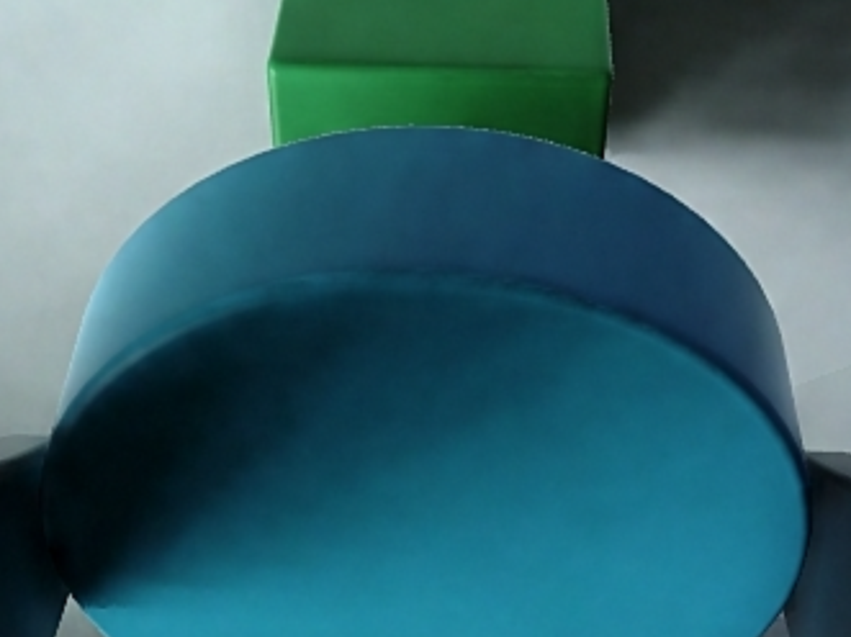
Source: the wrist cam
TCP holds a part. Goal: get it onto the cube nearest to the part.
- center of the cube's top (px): (437, 205)
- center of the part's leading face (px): (432, 399)
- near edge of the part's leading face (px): (448, 119)
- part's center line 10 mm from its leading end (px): (427, 505)
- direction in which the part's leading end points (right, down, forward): [0.02, -0.69, 0.72]
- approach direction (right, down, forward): [0.03, -0.68, 0.73]
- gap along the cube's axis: 19.7 mm
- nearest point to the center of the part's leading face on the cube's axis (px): (427, 377)
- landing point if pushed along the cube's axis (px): (441, 226)
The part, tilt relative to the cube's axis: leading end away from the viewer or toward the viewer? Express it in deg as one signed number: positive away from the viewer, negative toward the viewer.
-0.4
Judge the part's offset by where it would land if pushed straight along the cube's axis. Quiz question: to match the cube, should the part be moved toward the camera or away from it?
Toward it
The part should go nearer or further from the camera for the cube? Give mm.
Nearer, 2.3 mm.
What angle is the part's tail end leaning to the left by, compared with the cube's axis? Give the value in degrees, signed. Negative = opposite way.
-0.6
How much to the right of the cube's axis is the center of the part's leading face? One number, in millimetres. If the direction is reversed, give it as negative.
+0.4
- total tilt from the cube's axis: 0.7 degrees
